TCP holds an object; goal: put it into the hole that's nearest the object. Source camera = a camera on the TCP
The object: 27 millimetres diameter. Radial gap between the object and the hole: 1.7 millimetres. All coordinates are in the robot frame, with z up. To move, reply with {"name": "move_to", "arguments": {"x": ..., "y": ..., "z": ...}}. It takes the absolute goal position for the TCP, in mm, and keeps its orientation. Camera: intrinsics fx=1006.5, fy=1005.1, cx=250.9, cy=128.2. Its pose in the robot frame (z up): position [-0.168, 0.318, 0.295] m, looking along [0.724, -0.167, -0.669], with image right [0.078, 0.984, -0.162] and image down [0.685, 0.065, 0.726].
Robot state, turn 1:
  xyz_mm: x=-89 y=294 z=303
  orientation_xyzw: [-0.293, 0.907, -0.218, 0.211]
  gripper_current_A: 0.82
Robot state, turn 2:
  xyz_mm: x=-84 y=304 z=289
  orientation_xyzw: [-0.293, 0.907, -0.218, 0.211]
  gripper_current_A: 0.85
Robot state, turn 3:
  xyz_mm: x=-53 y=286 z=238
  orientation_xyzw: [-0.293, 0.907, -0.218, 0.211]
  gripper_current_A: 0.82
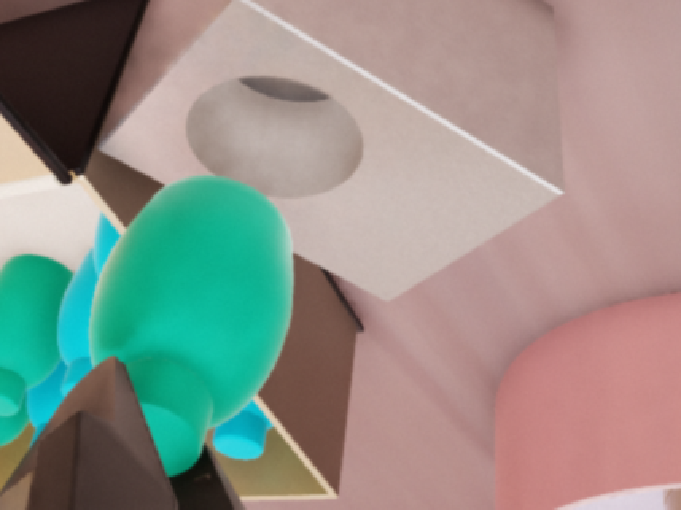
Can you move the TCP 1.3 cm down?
{"name": "move_to", "arguments": {"x": -53, "y": 286, "z": 225}}
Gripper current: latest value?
0.82 A
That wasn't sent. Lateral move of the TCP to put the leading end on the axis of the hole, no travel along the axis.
{"name": "move_to", "arguments": {"x": -49, "y": 291, "z": 238}}
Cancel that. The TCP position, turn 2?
x=-84 y=304 z=289
